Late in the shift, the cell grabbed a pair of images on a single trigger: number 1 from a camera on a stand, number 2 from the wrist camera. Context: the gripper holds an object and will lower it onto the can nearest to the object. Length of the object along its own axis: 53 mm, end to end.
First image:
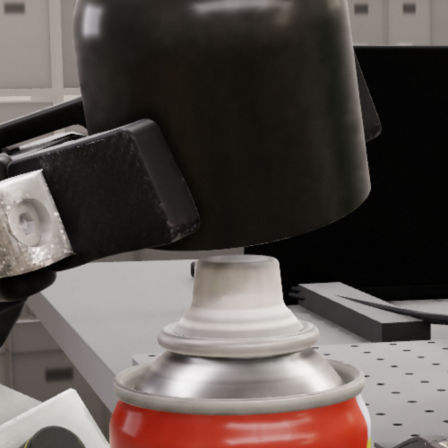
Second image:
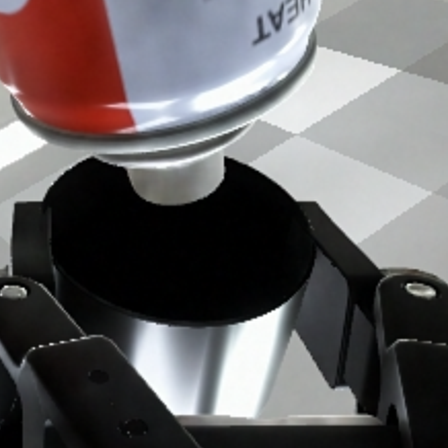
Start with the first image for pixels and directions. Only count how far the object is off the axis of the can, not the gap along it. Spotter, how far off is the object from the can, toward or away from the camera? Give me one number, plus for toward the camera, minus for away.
+3.4 mm
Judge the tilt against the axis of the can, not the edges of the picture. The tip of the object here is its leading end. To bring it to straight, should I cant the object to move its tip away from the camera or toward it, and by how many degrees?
Tip toward the camera, 14°
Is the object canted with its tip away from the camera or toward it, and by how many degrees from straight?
Tip away from the camera, 14°
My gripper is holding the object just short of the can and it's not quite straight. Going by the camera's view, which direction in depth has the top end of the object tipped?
Toward the camera
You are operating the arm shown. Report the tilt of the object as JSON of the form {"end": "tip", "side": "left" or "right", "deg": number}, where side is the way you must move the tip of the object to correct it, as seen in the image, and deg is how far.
{"end": "tip", "side": "left", "deg": 7}
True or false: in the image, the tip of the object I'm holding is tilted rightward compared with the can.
True
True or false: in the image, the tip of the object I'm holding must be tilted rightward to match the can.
False
